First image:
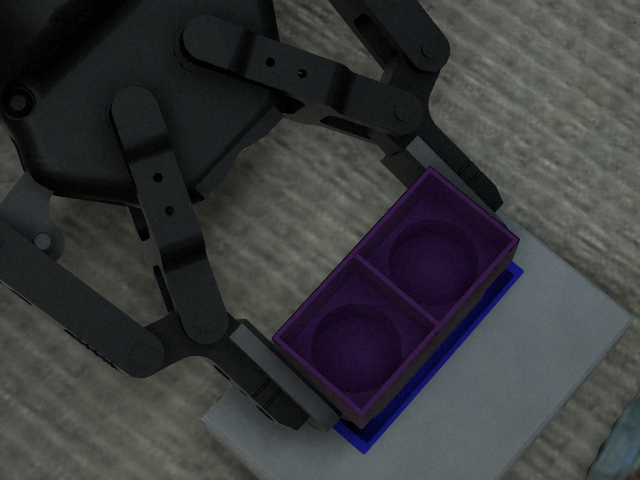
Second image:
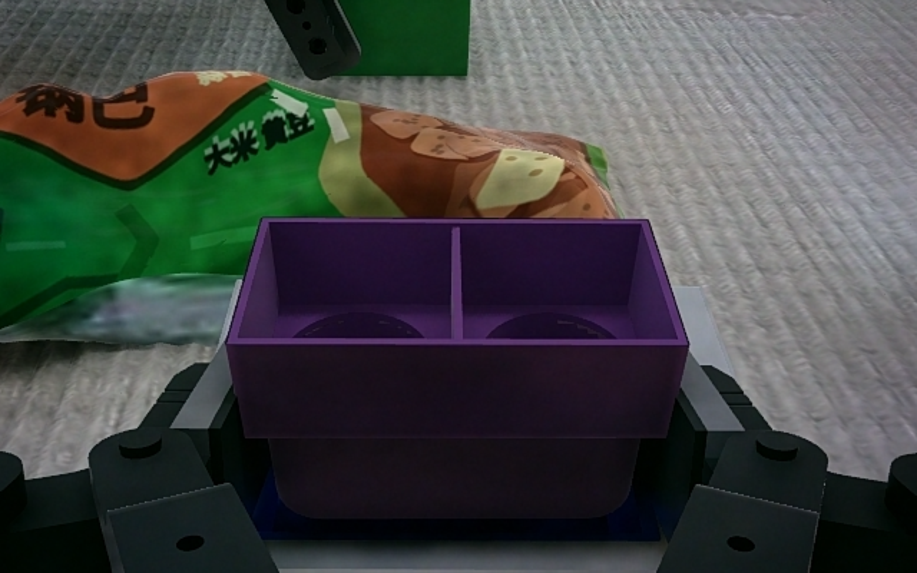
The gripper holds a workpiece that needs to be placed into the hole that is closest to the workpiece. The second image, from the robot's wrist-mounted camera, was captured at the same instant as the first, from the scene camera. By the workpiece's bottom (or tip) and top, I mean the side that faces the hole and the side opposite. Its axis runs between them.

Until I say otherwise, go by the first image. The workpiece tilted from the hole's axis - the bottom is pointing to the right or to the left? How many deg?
1.0° left
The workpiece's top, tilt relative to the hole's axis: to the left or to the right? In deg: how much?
1.0° right
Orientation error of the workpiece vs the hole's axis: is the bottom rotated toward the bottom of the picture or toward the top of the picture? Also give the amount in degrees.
0.4° down
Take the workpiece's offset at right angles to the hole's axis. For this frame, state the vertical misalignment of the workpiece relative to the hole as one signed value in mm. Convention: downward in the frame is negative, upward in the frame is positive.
-0.9 mm
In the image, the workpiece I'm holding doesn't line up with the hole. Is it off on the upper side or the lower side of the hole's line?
lower
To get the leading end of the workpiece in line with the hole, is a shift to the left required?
No
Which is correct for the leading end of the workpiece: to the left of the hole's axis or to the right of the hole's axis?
Left
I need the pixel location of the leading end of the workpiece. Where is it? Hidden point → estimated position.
(393, 324)
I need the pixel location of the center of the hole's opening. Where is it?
(397, 321)
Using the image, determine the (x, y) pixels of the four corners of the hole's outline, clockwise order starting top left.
(427, 204), (514, 275), (367, 444), (279, 368)
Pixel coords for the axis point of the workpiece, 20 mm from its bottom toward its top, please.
(394, 306)
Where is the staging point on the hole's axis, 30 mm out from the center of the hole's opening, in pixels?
(398, 295)
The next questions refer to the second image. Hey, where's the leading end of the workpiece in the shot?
(453, 454)
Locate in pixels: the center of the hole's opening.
(444, 455)
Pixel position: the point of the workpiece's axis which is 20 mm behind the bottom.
(455, 370)
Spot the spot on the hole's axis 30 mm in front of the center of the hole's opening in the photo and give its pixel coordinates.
(449, 325)
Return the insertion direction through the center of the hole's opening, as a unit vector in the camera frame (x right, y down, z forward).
[-0.03, 0.79, 0.62]
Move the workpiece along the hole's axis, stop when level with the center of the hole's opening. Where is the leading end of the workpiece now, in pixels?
(453, 457)
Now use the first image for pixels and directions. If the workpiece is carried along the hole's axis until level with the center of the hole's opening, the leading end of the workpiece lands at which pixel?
(393, 324)
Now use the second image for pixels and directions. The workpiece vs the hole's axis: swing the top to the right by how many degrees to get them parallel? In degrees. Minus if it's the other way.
1.0
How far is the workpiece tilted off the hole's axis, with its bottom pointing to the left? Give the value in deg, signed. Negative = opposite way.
-1.0
